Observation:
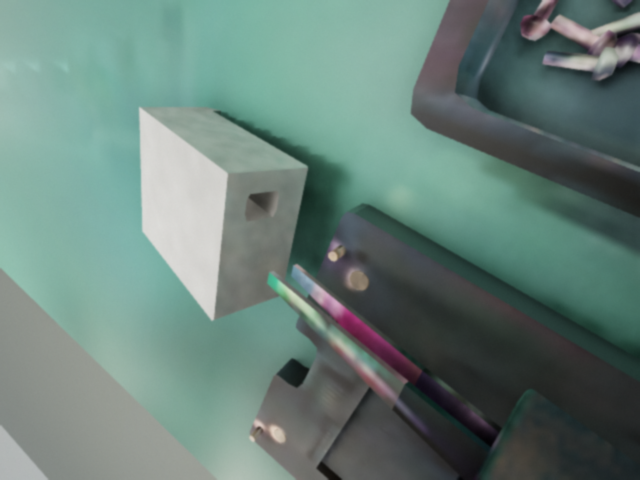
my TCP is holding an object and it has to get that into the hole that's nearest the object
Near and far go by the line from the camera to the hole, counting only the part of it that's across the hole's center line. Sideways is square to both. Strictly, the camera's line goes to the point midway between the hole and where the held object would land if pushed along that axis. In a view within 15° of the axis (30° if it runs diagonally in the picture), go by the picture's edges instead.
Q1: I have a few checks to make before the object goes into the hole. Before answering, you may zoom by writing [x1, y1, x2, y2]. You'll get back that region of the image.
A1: [170, 120, 410, 360]
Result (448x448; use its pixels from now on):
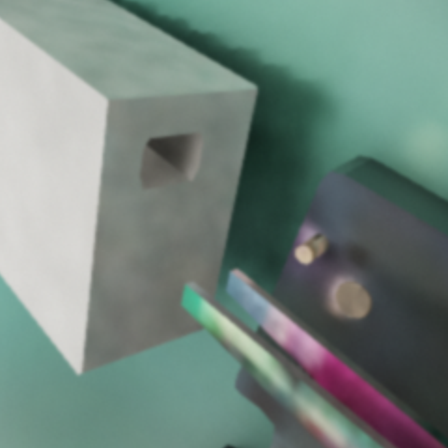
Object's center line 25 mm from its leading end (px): [353, 414]
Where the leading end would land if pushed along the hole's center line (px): [145, 227]
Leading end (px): [209, 286]
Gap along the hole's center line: 15 mm
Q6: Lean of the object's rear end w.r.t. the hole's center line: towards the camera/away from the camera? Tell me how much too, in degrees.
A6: Away, 1°
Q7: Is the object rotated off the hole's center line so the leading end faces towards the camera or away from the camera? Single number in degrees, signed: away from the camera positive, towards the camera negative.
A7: -1
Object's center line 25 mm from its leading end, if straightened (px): [351, 415]
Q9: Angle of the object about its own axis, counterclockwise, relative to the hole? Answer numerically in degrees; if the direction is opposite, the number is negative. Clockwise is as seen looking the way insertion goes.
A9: 0
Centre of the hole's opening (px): [172, 160]
